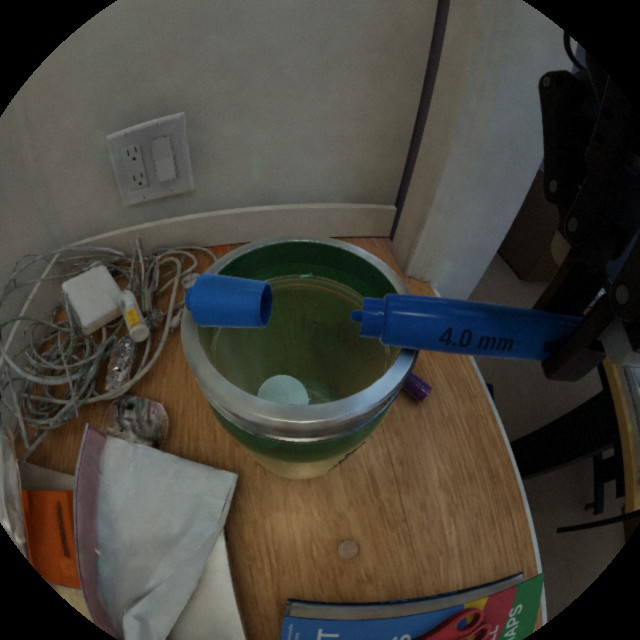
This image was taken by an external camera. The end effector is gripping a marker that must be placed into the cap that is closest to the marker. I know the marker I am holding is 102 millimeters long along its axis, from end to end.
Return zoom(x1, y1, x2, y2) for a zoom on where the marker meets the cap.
zoom(170, 170, 500, 500)
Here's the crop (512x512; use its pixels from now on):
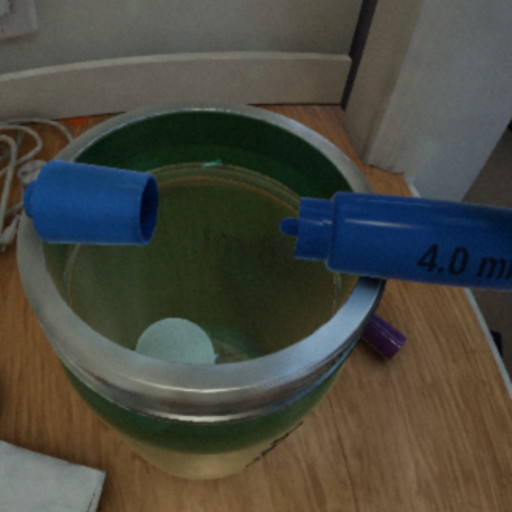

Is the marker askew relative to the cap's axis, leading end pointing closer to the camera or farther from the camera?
farther

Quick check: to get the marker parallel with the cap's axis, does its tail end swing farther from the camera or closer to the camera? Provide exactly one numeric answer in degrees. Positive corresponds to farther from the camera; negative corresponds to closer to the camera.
+5
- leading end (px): [279, 225]
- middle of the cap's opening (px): [149, 209]
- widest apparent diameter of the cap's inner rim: 65 px
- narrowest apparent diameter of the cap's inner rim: 17 px
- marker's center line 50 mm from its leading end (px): [504, 249]
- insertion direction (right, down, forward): [-0.99, -0.10, 0.06]
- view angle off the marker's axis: 88°
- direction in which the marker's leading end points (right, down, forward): [-0.98, -0.10, 0.15]
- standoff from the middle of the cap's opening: 26.0 mm
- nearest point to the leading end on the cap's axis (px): [280, 222]
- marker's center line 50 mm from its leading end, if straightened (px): [494, 247]
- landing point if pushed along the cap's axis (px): [153, 213]
